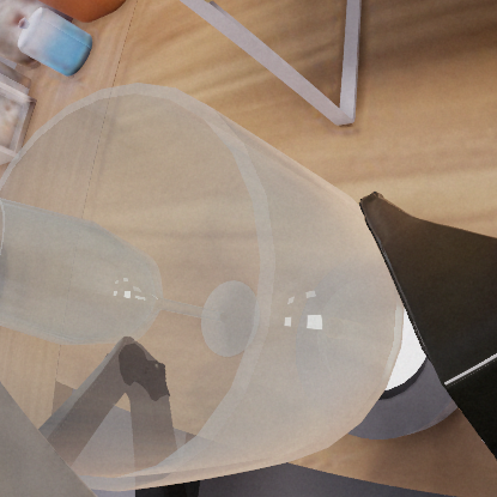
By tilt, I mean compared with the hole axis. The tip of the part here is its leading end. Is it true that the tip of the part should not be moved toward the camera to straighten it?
No
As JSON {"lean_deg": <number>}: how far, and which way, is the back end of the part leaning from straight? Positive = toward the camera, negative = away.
{"lean_deg": 14}
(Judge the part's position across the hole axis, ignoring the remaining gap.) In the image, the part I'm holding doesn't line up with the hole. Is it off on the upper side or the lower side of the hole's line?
upper
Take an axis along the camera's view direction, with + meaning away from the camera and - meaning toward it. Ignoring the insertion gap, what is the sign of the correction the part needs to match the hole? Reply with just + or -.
+
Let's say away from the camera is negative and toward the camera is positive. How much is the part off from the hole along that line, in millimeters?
+10.4 mm
